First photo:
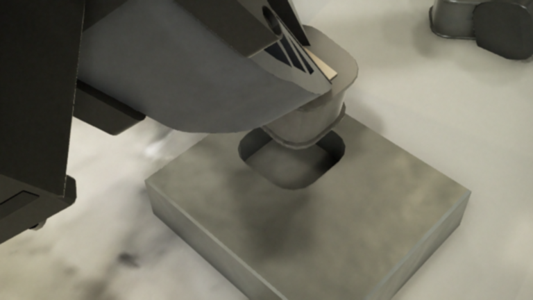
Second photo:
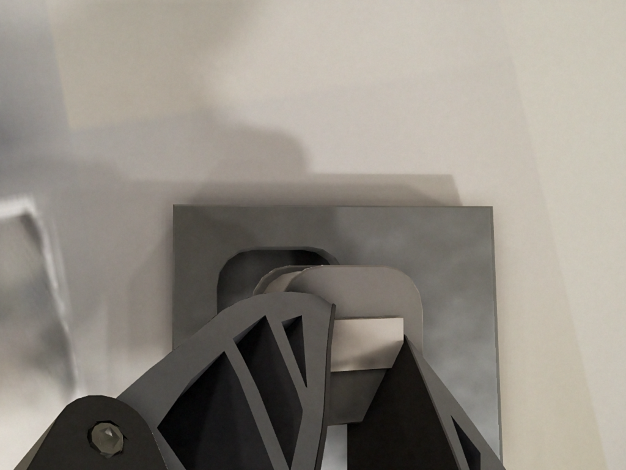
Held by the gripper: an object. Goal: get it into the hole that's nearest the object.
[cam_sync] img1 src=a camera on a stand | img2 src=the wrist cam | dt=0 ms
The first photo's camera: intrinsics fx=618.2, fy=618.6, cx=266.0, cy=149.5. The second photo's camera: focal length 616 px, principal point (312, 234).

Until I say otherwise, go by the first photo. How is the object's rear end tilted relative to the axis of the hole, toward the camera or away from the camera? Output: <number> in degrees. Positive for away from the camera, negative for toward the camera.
-9
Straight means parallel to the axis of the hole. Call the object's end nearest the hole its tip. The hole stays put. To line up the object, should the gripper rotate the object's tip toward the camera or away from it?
Rotate the tip 9° toward the camera.
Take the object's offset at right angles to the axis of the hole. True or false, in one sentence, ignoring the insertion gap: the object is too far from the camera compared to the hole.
False, it is not too far from the camera.
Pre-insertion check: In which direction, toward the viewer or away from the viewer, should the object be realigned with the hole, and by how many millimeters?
Away from the viewer, 5.4 mm
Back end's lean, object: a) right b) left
a
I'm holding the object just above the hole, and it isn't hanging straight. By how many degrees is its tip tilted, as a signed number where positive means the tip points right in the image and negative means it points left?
-7°
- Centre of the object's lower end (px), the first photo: (294, 106)
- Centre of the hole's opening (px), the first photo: (291, 147)
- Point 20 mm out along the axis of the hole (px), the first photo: (291, 105)
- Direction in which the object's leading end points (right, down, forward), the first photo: [-0.09, 0.53, 0.84]
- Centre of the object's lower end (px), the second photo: (315, 332)
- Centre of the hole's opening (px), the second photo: (282, 312)
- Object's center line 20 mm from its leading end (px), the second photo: (354, 344)
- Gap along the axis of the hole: 24.6 mm
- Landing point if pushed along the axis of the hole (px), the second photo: (300, 325)
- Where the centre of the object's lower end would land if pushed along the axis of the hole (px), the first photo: (294, 159)
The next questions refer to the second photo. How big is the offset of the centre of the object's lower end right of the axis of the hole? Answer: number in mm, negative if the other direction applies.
4.3
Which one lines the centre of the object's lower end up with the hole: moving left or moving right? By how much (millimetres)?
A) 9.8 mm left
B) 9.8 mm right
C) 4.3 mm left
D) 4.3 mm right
C
